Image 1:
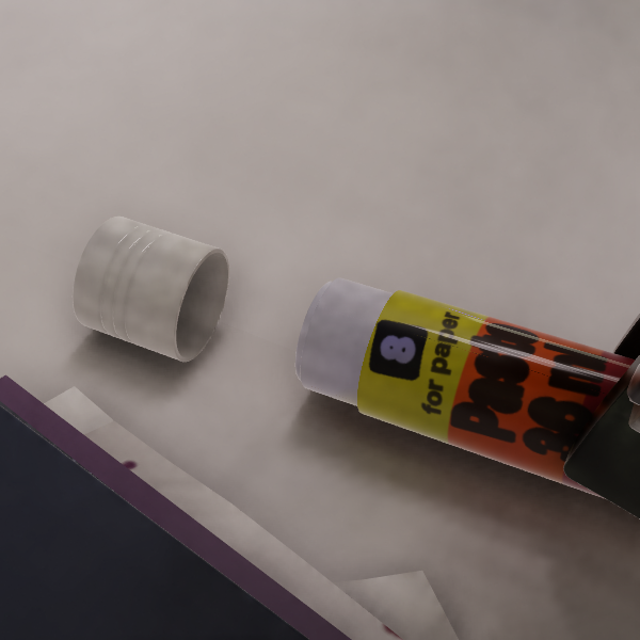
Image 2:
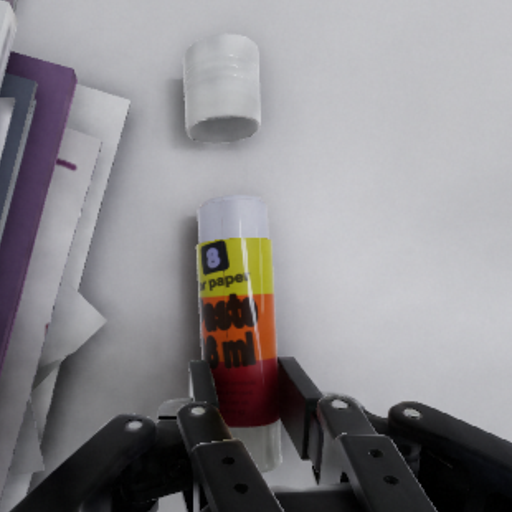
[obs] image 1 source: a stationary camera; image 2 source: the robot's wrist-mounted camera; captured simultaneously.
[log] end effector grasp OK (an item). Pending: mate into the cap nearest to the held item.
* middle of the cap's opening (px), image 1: [203, 305]
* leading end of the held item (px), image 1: [315, 330]
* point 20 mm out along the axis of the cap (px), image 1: [278, 331]
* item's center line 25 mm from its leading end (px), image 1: [420, 364]
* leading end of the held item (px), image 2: [231, 202]
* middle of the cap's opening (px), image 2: [223, 130]
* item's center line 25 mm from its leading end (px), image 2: [234, 266]
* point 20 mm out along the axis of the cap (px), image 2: [225, 182]
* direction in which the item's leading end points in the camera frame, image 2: [-0.05, -1.00, -0.02]
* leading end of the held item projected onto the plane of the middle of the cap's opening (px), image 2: [228, 128]
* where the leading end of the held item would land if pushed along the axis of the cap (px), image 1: [206, 293]
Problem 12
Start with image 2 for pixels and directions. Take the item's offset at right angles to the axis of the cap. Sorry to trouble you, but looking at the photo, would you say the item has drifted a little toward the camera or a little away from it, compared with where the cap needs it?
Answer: toward
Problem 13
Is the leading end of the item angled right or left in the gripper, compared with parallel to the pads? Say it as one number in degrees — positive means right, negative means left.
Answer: -1
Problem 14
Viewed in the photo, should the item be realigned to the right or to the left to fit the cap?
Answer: Left
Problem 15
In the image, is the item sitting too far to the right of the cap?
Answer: Yes
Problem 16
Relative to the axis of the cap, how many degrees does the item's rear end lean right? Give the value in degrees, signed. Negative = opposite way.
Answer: 1
